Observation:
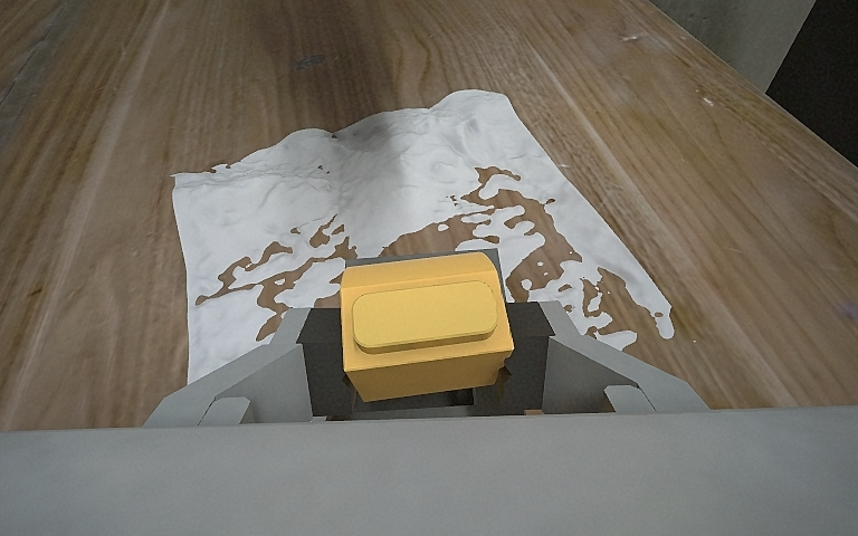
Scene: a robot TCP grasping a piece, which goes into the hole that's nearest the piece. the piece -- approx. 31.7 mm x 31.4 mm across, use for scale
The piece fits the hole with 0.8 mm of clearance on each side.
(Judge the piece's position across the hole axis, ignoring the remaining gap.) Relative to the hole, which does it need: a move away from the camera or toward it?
away

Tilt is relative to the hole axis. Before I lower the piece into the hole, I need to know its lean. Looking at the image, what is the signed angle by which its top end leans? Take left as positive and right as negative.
-2°

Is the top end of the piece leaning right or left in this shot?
Right.

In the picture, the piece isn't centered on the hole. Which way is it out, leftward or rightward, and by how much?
Rightward, 2.6 mm

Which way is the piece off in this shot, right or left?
It's off to the right.

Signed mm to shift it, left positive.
2.6 mm

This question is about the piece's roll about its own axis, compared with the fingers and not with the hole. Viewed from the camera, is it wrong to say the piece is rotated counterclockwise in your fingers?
No

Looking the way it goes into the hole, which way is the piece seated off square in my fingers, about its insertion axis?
Counterclockwise

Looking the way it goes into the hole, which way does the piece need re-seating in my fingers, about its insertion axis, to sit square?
Clockwise

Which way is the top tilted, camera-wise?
Toward the camera.

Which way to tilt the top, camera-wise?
Away from the camera.

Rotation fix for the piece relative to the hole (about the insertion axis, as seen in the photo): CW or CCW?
CW
